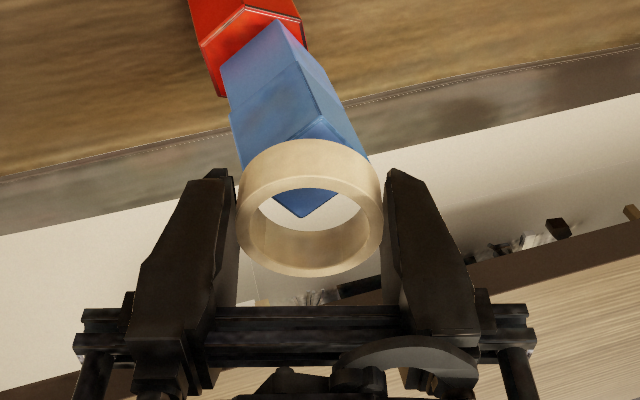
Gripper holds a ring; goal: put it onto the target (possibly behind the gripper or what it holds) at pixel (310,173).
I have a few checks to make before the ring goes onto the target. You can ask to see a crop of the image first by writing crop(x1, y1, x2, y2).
crop(160, 10, 450, 300)
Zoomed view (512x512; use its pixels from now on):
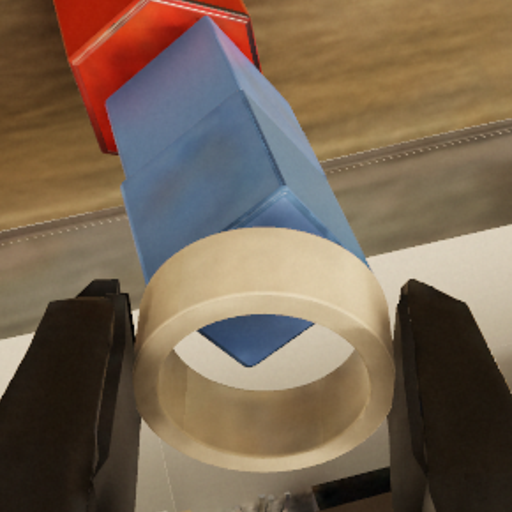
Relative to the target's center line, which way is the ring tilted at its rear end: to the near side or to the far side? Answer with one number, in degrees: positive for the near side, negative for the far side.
+4.8
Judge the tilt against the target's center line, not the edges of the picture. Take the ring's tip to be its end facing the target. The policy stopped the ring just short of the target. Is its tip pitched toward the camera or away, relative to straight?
Its tip is pitched away from the camera.
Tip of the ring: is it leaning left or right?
Right.
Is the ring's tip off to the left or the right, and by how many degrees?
The right, 13.9°
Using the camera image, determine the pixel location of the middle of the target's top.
(266, 288)
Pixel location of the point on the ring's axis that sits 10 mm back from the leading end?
(264, 367)
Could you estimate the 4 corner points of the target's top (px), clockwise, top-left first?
(142, 295), (286, 186), (381, 281), (249, 374)
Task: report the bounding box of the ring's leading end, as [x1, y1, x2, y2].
[139, 225, 388, 405]
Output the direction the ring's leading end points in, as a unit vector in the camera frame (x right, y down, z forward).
[-0.01, -0.70, 0.71]
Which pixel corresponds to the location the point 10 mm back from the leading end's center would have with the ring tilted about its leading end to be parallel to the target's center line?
(280, 366)
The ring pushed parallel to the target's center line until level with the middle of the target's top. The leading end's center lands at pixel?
(252, 291)
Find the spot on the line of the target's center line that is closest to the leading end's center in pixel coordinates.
(278, 319)
